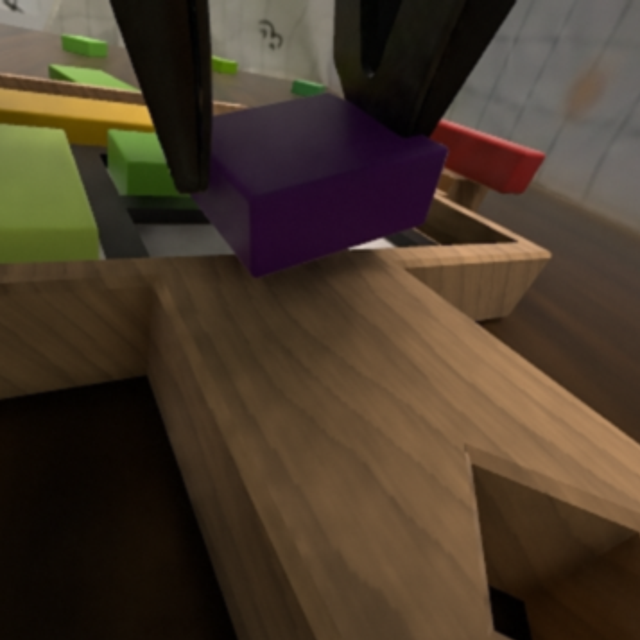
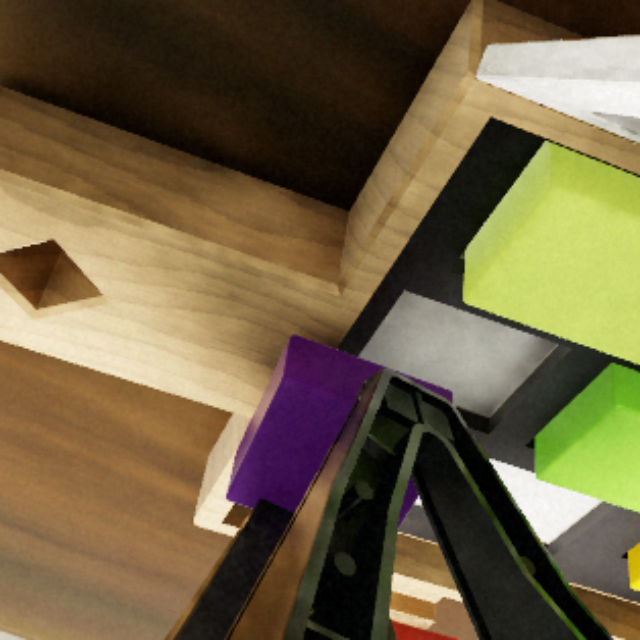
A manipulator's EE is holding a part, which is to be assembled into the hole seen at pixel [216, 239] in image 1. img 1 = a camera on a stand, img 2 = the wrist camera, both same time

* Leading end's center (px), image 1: (294, 207)
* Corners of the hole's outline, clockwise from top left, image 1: (125, 208), (250, 209), (317, 273), (163, 284)
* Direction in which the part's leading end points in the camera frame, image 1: [0.05, 0.70, 0.71]
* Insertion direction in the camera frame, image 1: [-0.18, 0.79, 0.59]
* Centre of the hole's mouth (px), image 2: (449, 367)
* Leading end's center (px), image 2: (341, 421)
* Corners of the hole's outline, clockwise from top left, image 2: (404, 289), (572, 348), (489, 434), (337, 385)
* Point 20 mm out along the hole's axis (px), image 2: (442, 472)
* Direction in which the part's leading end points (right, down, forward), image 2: [0.06, -0.52, 0.85]
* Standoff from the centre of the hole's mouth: 13.5 mm
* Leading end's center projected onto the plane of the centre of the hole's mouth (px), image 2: (351, 353)
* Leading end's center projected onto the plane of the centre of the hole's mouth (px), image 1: (274, 280)
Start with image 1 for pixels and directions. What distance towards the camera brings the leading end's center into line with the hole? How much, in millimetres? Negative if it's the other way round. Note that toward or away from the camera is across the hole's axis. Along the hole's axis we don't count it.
-11.4
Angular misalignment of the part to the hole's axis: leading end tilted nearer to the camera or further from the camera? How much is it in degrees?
Further, 10°
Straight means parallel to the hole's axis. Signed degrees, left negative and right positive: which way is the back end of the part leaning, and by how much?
-12°
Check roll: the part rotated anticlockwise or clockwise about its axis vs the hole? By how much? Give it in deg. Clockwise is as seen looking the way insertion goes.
Anticlockwise, 1°
